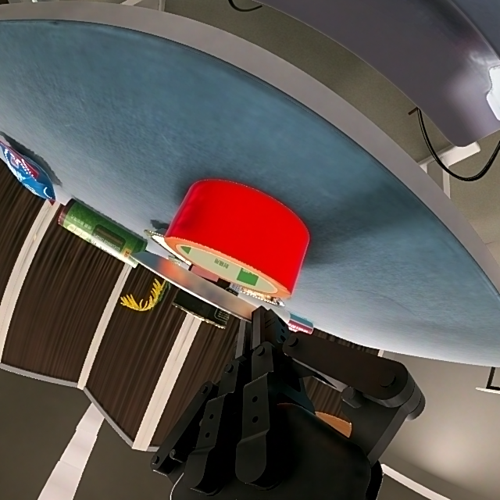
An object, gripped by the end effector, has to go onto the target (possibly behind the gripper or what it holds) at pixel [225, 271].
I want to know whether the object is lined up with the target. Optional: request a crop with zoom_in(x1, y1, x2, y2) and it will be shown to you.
zoom_in(50, 170, 300, 420)
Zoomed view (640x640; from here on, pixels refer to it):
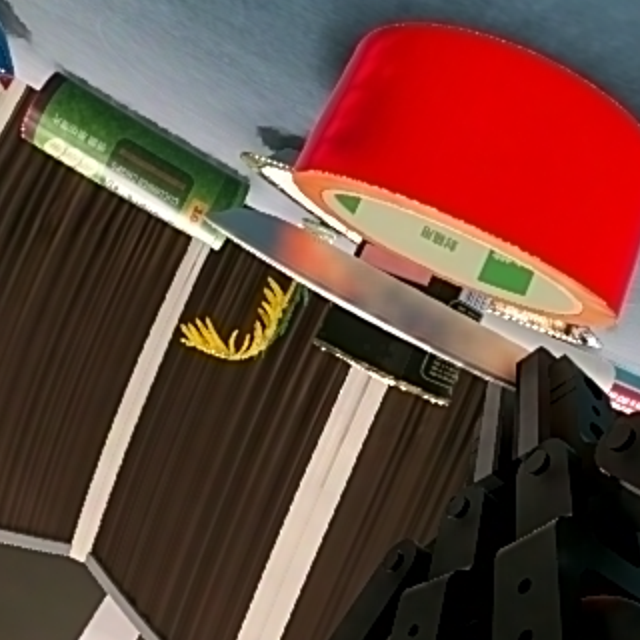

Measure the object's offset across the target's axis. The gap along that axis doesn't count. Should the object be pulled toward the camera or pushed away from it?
pulled

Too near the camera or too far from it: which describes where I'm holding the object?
Too far from it.

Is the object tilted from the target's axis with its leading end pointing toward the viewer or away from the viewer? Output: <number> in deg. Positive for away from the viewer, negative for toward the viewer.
-3

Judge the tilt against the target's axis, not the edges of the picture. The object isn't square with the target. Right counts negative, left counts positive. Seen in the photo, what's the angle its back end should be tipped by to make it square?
-4°
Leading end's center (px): (414, 293)
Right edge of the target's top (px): (607, 328)
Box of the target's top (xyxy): [290, 170, 616, 327]
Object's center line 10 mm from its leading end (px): (400, 320)
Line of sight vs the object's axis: 89 degrees
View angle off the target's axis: 81 degrees
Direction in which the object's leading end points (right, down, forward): [0.45, -0.86, 0.22]
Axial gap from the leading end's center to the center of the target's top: 11 mm
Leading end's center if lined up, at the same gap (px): (433, 292)
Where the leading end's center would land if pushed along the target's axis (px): (428, 263)
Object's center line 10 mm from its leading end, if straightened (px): (402, 320)
